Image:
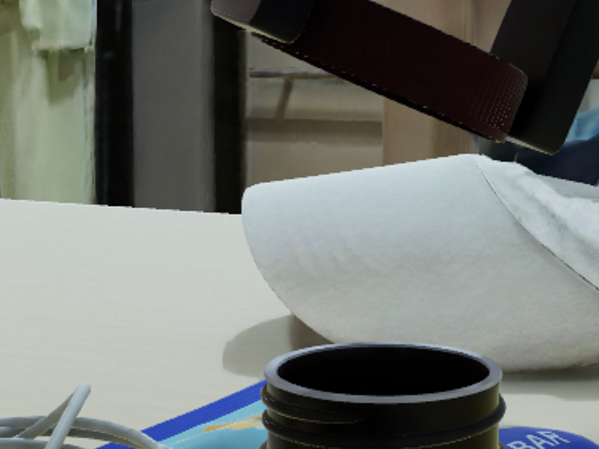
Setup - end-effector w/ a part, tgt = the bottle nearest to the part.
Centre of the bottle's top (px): (382, 368)
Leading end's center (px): (376, 89)
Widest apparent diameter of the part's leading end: 275 px
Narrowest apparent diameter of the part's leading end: 7 px
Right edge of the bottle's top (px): (504, 369)
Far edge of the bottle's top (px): (382, 340)
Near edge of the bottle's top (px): (383, 399)
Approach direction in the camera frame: [0.01, 0.98, 0.19]
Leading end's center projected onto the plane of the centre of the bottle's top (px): (376, 349)
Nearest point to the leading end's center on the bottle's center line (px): (383, 100)
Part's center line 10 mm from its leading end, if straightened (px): (376, 23)
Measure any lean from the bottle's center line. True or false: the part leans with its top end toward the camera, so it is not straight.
False
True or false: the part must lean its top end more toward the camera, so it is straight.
True
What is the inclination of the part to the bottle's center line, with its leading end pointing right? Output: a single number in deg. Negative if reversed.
-23
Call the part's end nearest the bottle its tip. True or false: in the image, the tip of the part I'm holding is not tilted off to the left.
False
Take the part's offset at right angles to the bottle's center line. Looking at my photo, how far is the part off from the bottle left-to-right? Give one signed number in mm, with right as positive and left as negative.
-1.0 mm
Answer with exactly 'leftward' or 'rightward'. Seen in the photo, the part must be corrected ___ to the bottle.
rightward
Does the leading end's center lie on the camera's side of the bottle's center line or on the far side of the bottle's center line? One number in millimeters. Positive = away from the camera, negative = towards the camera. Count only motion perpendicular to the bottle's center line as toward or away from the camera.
12.3
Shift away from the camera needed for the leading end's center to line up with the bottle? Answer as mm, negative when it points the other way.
-12.3
